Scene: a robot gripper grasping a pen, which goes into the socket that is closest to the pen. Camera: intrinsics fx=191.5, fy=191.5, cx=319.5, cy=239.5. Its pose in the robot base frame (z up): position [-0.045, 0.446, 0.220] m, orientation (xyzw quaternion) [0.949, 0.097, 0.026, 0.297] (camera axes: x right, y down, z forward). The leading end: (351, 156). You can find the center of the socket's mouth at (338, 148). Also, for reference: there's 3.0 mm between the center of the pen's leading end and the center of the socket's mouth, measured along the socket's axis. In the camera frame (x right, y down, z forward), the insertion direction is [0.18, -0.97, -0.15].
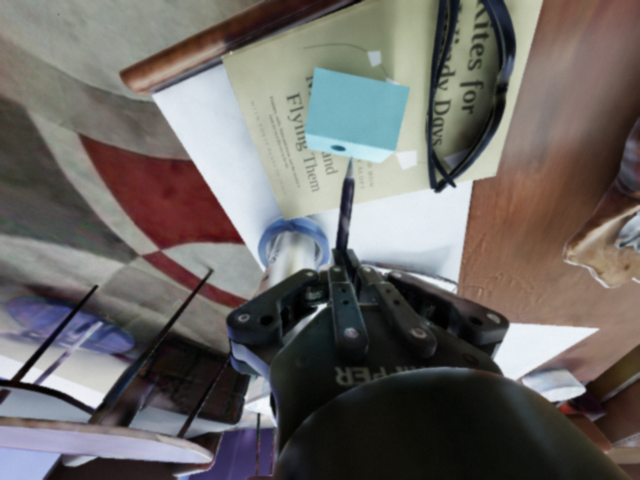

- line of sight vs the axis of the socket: 73°
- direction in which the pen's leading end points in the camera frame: [0.06, -0.93, -0.37]
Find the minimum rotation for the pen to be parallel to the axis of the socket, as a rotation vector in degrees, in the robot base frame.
[-13, -3, -7]
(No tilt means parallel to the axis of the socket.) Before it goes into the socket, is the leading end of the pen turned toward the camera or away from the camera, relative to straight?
toward
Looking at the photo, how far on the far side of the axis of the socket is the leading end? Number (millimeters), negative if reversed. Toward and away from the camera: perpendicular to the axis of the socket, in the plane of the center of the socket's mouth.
2.7
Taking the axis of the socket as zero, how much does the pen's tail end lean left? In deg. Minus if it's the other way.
-6
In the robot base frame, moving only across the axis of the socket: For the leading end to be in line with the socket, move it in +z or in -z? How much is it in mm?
Can't tell exactly from this view: somewhere between 3.0 mm -z and 7.0 mm +z. I'd look again from closer, or from another side.
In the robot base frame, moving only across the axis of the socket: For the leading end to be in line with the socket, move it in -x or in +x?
-x
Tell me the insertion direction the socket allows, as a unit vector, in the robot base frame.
[0.00, 0.90, -0.43]
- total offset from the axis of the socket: 11.1 mm
